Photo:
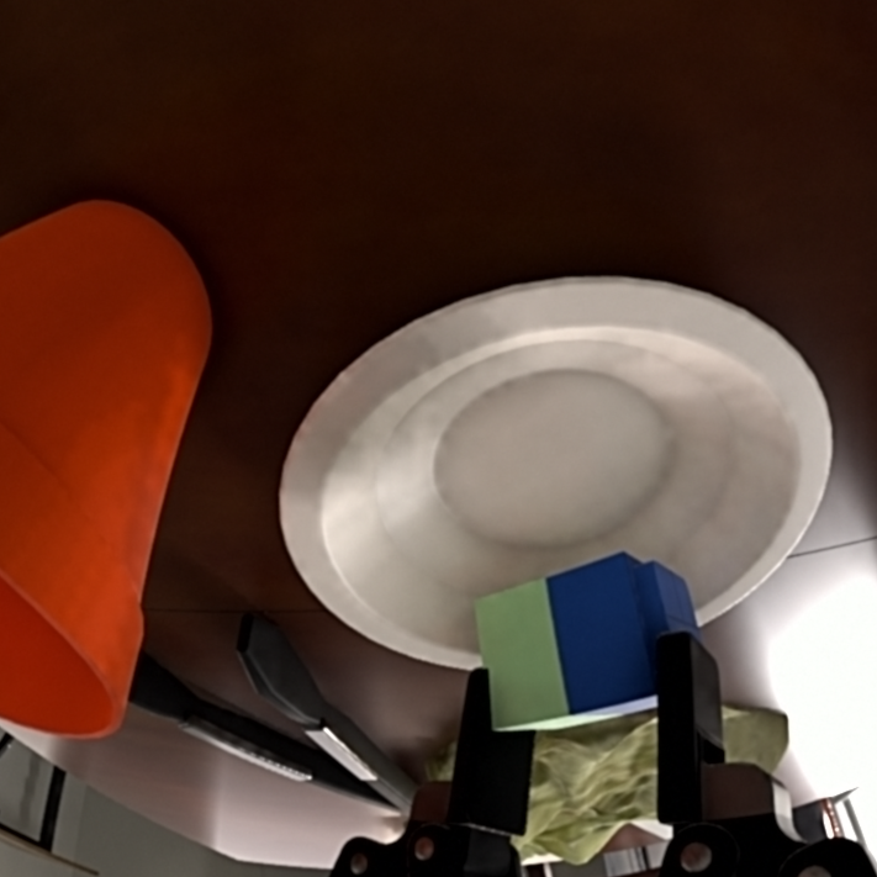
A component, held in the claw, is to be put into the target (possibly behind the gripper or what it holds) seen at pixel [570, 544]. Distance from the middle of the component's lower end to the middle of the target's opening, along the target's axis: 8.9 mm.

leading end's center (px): (576, 590)
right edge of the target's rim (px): (804, 487)
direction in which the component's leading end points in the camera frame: [-0.16, -0.81, 0.57]
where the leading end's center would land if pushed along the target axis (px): (570, 561)

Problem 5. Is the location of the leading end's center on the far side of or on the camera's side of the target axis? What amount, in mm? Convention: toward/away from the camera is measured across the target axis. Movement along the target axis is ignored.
far side, 7.0 mm

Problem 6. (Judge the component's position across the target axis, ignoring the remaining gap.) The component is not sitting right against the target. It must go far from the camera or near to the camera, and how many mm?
Near to the camera, by 7.0 mm.

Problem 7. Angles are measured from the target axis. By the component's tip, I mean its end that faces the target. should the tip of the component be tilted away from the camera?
yes

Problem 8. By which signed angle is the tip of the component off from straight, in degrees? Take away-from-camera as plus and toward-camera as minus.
-17°

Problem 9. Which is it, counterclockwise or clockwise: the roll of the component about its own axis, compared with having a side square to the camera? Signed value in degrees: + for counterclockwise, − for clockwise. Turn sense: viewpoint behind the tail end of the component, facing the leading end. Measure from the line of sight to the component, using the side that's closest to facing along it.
+24
